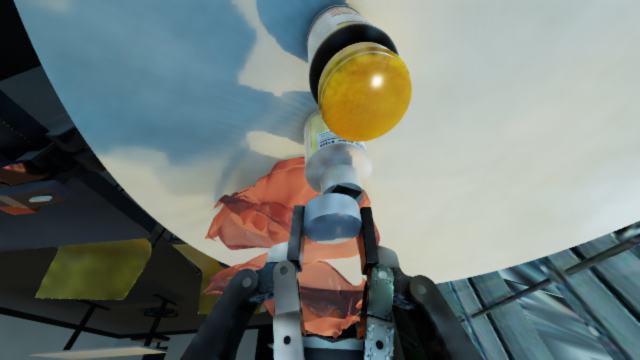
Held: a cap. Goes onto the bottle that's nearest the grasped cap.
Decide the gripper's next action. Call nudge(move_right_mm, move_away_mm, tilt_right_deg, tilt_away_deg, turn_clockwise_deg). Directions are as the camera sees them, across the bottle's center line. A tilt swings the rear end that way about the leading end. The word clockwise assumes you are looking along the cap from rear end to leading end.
nudge(10.1, -1.1, 1, -1, 0)
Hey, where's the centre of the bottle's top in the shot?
[342, 197]
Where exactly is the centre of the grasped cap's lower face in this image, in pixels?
[331, 211]
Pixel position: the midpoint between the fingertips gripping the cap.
[332, 212]
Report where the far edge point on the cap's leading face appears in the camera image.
[333, 225]
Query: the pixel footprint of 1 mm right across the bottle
1.4
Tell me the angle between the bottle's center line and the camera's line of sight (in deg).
51°
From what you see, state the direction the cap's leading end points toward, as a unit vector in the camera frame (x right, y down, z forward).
[-0.06, -0.72, 0.69]
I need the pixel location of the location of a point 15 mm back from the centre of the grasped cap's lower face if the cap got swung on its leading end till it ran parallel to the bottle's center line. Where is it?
[333, 229]
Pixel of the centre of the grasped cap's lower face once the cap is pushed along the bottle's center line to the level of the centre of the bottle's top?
[329, 199]
